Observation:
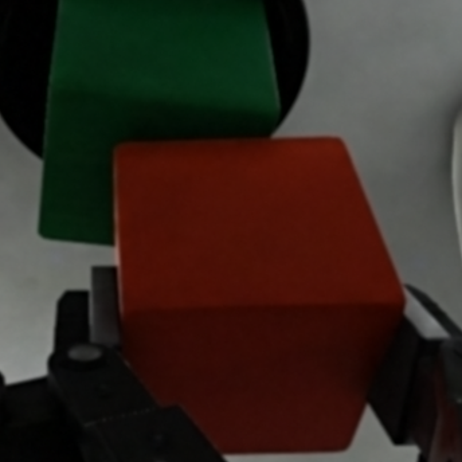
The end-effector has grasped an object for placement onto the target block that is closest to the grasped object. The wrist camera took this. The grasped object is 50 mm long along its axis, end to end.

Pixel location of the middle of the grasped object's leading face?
(218, 223)

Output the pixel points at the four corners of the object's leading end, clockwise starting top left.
(113, 141), (343, 133), (304, 291), (116, 296)

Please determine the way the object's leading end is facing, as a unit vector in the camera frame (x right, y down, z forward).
[0.00, -0.74, 0.67]

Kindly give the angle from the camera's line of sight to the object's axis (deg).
42 degrees

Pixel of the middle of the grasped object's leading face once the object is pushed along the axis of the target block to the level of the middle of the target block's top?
(217, 210)

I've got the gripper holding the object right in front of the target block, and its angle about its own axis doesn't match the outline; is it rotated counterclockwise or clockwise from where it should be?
It's rotated 9° counterclockwise from where it should be.

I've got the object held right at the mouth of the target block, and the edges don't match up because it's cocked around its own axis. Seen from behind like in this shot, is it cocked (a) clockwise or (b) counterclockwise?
b

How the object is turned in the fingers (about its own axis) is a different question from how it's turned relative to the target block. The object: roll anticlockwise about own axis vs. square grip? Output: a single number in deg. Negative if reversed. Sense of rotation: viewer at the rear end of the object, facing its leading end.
1

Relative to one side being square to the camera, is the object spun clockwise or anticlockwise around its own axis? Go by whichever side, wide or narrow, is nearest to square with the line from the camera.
Clockwise

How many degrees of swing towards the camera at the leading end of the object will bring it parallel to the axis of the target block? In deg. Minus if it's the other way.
6

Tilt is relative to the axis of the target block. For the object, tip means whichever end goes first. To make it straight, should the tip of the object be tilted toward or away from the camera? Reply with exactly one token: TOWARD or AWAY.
TOWARD

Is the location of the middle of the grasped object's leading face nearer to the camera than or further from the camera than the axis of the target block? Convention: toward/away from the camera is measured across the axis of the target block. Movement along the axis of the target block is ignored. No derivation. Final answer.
Further

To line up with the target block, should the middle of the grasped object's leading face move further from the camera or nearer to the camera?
Nearer

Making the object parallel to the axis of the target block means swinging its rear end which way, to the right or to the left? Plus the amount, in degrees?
Left, 4 degrees

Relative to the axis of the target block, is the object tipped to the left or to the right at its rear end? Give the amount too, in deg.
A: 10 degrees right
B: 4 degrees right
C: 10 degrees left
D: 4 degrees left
B

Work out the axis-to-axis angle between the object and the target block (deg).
7 degrees
